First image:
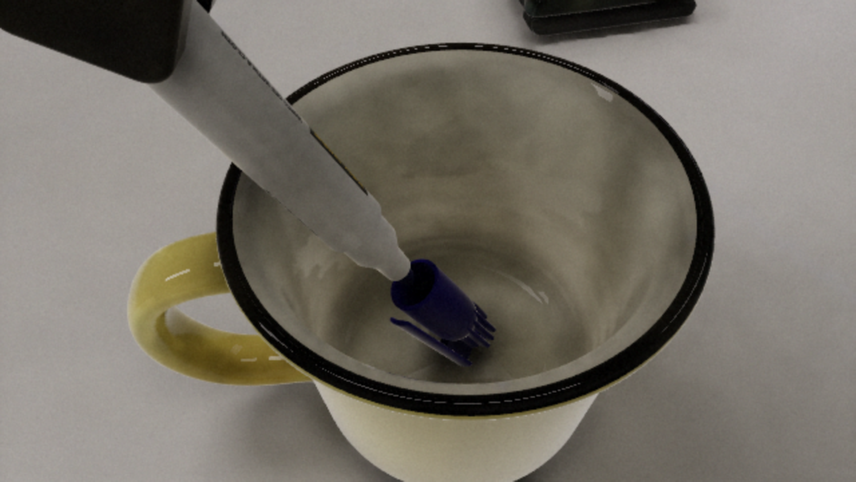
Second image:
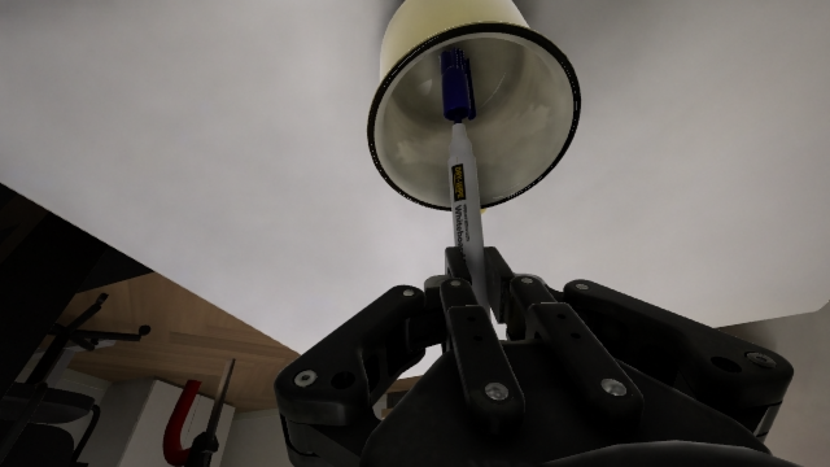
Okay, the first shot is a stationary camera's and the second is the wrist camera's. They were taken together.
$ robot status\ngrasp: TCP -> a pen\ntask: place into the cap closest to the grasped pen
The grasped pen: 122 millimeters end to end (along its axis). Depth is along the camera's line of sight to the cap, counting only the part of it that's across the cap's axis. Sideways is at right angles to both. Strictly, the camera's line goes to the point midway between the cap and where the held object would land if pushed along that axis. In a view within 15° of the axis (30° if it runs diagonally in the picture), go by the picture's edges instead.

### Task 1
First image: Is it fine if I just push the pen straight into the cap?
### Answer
Not yet. Swing the pen's rear end 4° down in the image, pivoting on its leading end. Then guide it straight in.
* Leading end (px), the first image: x=412, y=282
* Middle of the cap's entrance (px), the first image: x=413, y=283
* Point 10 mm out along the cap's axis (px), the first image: x=393, y=266
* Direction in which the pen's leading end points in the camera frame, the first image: [0.45, 0.53, 0.72]
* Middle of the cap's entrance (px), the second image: x=457, y=113
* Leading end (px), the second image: x=457, y=115
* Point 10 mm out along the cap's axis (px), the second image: x=458, y=129
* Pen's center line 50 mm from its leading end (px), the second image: x=464, y=197
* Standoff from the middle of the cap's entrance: 0.8 mm
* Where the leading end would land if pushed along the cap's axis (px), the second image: x=457, y=113
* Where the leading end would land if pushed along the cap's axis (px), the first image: x=413, y=283

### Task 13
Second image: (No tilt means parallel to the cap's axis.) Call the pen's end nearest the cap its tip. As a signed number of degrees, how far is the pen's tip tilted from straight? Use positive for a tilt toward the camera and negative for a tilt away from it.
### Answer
-4°
